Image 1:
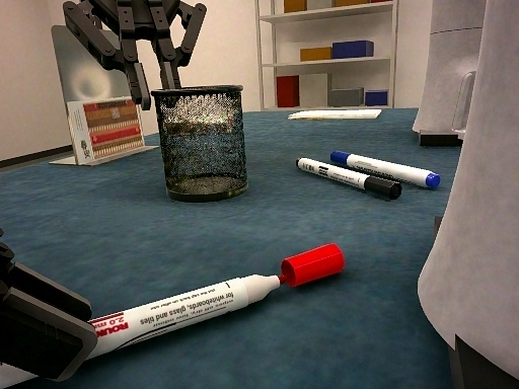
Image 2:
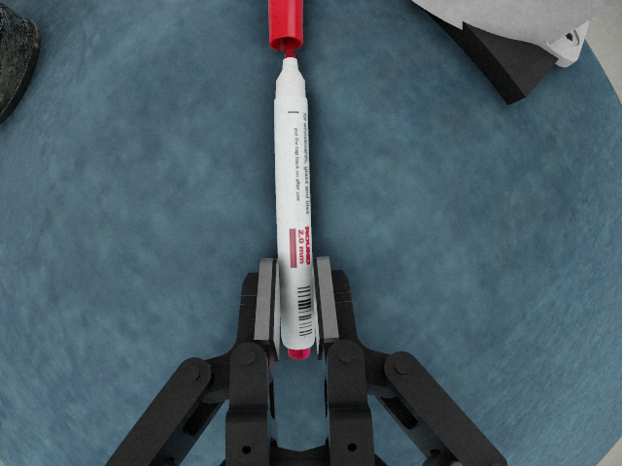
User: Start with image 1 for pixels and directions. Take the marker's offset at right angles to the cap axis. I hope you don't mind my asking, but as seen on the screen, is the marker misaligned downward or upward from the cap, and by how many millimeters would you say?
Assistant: Downward, 2.2 mm
